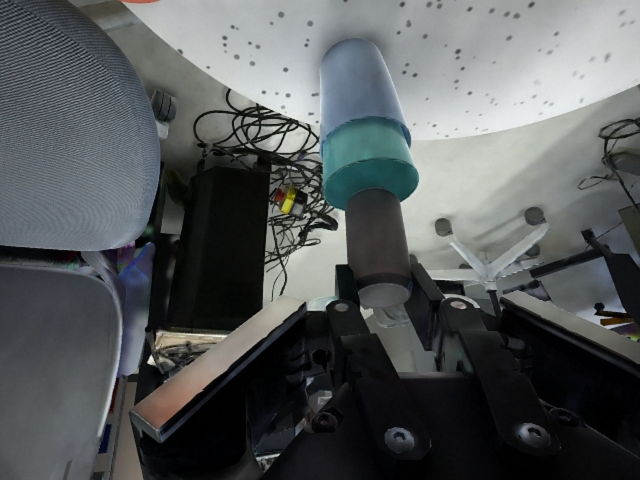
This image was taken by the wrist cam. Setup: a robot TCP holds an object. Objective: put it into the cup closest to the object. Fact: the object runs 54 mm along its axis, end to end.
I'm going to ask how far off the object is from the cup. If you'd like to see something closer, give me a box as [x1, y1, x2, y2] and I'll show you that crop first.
[290, 110, 510, 330]
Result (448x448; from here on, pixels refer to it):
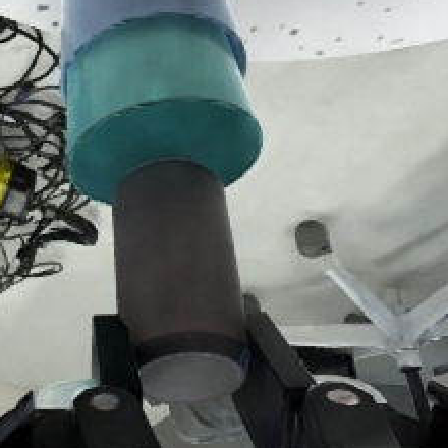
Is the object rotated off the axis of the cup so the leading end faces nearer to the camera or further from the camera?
Further
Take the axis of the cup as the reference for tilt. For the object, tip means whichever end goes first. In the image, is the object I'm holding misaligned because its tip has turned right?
Yes
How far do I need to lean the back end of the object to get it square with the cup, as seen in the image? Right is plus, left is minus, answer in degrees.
2.4°
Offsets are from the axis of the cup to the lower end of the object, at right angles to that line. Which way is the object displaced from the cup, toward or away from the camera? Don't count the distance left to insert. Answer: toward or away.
away
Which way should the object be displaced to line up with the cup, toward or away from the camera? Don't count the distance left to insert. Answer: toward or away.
toward
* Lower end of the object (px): (166,188)
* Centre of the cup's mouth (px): (163,159)
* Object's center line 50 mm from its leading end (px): (185,364)
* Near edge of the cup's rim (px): (154,101)
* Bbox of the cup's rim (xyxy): [71, 99, 257, 207]
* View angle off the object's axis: 48.1°
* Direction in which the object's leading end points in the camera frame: [0.00, -0.80, 0.60]
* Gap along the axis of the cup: 4 mm
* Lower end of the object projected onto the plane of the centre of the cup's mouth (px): (164,173)
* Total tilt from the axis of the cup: 10.3°
